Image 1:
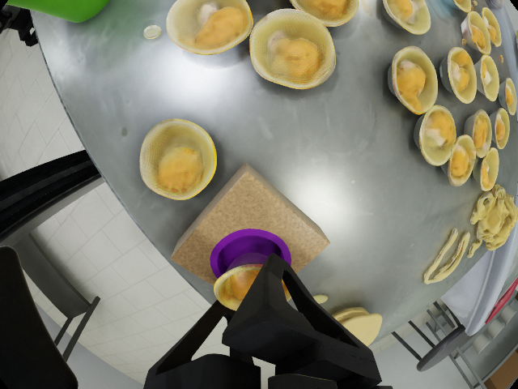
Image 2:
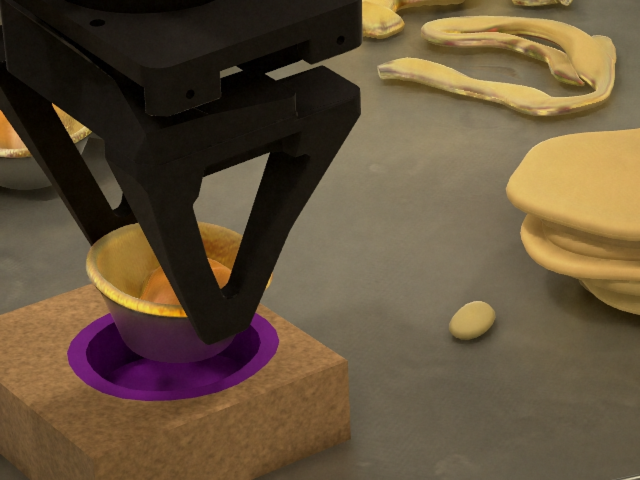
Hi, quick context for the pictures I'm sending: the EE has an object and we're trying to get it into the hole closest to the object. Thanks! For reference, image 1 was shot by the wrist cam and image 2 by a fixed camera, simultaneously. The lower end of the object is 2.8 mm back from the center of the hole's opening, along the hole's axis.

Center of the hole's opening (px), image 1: (251, 264)
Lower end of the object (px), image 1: (252, 267)
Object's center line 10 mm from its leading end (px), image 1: (253, 278)
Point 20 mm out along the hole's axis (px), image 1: (252, 282)
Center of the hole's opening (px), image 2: (173, 347)
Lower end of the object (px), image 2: (177, 338)
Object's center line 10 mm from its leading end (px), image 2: (178, 307)
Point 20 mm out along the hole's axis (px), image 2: (168, 285)
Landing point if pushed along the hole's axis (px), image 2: (178, 346)
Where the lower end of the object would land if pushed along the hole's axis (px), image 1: (252, 265)
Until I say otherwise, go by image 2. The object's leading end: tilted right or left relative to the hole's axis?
Left
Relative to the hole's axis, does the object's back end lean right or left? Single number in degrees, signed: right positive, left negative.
5
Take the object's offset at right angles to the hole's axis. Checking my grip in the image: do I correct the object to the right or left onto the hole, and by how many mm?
Left, 1.4 mm
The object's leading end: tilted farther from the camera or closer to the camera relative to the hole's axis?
Farther
